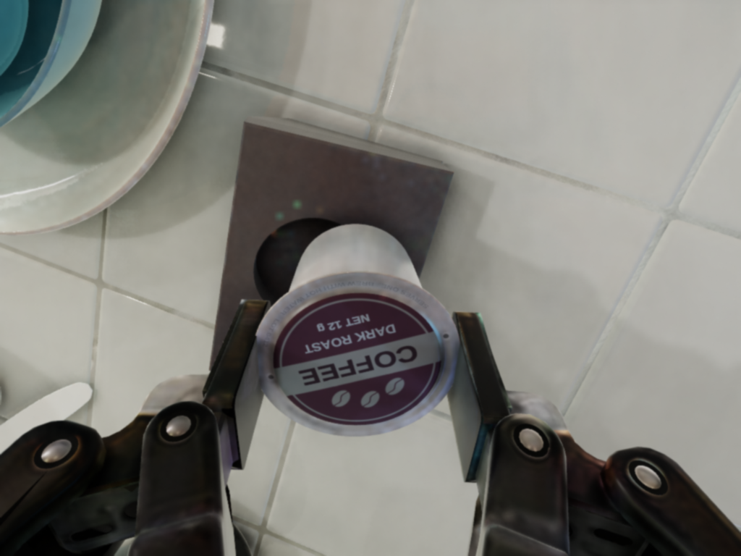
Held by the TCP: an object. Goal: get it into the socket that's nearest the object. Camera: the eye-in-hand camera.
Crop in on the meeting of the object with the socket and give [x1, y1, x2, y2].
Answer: [220, 80, 560, 420]
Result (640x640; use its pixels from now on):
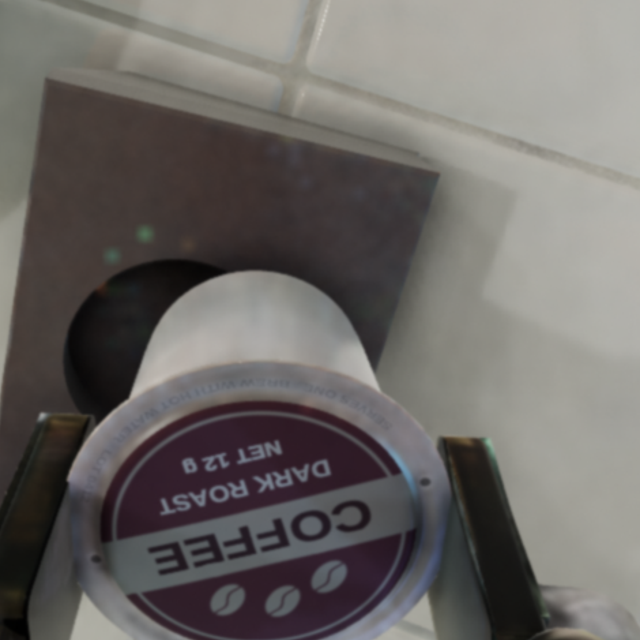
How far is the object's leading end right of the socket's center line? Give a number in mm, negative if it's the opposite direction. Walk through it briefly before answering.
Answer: Leading end at (254, 366), socket at (175, 363)
Gap along the axis ≈ 8.6 mm
Pushed straight in, it lands at (249, 346)
Its miss has a component of 75.9 px right
Scale that way ≈ 5.45 px/mm
Offset = 75.9 / 5.45 = 13.9 mm
Final answer: 13.9
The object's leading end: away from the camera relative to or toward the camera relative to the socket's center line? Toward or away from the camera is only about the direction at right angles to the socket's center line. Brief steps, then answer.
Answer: Leading end at (254, 366), socket at (175, 363)
Gap along the axis ≈ 8.6 mm
Pushed straight in, it lands at (249, 346)
Its miss has a component of 3.1 px toward the camera
Scale that way ≈ 4.96 px/mm
Offset = 3.1 / 4.96 = 0.6 mm
Final answer: toward
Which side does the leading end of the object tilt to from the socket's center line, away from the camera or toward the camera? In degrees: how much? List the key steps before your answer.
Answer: Leading end at (254, 366)
30 mm back along its center line: (257, 465)
If it were straight, that would be at (279, 453)
The difference has a component of 8.1 px away from the camera
At about 5.9 px/mm, that's 8.1 / 5.9 = 1.4 mm
Its back end leans asin(1.4 / 30) = 3° that way, so its leading end points toward the camera
Final answer: 3° toward
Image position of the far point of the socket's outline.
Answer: (194, 455)
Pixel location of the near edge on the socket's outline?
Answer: (153, 260)
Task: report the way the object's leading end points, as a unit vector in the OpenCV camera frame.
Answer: [-0.04, -0.48, 0.87]
